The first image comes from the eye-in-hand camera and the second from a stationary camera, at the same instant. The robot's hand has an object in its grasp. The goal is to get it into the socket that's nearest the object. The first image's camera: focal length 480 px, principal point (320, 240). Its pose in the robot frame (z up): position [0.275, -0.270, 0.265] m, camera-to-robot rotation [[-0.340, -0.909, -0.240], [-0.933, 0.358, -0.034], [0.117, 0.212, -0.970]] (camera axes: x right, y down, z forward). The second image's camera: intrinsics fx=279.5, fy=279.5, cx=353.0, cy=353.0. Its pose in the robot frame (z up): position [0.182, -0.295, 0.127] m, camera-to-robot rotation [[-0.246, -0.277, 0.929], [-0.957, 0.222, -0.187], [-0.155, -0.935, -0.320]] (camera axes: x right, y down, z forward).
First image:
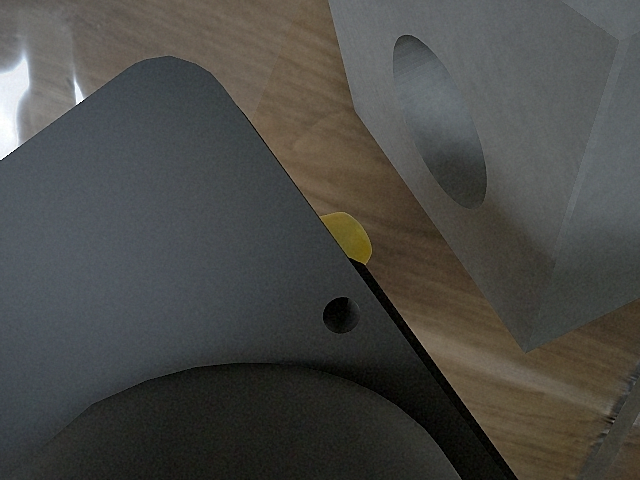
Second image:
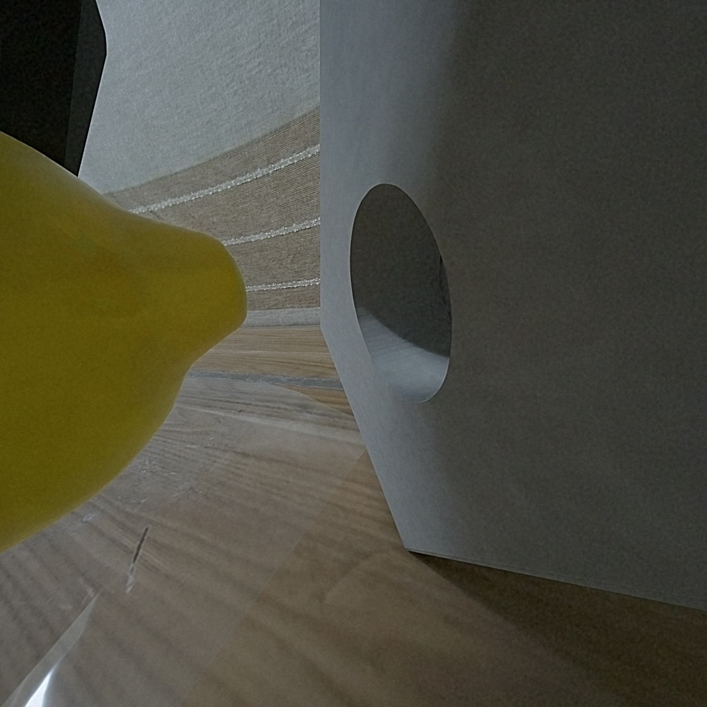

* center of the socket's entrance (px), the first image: (435, 126)
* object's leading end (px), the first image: (363, 228)
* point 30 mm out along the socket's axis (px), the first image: (350, 167)
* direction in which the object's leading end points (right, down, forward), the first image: [0.81, -0.58, -0.06]
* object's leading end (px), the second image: (242, 280)
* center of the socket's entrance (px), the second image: (386, 303)
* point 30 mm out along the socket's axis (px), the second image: (281, 326)
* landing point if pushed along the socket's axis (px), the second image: (411, 251)
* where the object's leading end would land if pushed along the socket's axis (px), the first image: (469, 176)
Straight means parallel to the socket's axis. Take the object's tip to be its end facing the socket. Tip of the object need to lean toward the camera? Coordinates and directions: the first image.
No
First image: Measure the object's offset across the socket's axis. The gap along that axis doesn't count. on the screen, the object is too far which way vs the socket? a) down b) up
a
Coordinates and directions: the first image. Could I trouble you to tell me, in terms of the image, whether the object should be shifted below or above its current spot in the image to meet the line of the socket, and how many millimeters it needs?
Above, 18.5 mm
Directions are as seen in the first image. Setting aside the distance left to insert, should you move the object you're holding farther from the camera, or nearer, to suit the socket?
Farther
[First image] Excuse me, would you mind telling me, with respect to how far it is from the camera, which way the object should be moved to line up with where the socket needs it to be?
Farther from the camera
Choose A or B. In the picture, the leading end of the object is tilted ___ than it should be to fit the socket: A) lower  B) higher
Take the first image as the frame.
B
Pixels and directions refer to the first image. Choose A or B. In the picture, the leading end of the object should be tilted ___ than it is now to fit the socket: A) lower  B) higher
A
